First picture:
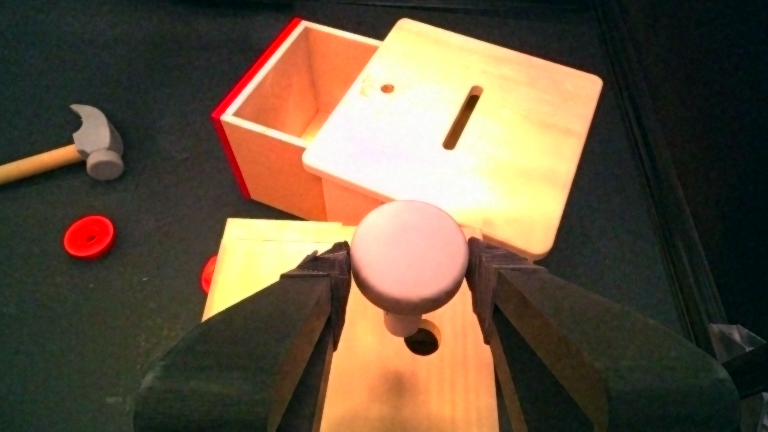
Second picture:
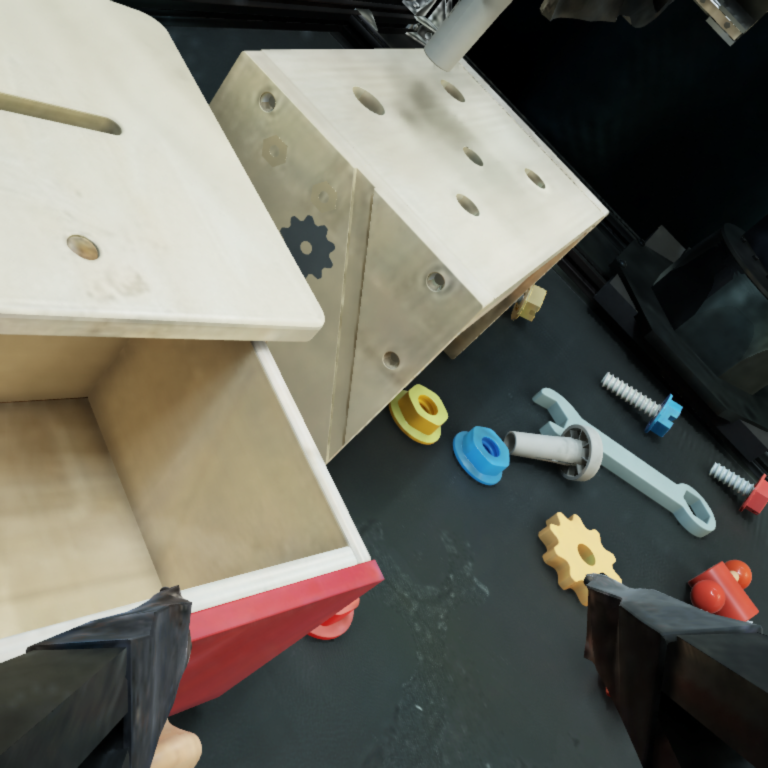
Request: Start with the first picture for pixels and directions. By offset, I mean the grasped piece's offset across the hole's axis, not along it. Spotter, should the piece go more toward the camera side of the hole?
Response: No
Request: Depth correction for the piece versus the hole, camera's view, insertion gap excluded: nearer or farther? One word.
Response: farther
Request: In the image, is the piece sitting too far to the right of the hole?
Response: No
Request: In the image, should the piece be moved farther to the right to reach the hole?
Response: Yes
